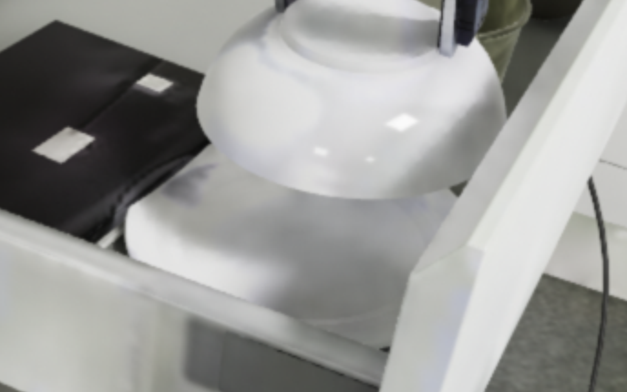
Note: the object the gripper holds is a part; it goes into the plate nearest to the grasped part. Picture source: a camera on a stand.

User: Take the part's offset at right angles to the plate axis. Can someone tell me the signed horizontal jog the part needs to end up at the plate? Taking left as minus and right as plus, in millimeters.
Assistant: -11.9 mm

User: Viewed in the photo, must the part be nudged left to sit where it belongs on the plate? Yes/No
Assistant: Yes

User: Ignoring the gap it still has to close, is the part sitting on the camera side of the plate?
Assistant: No
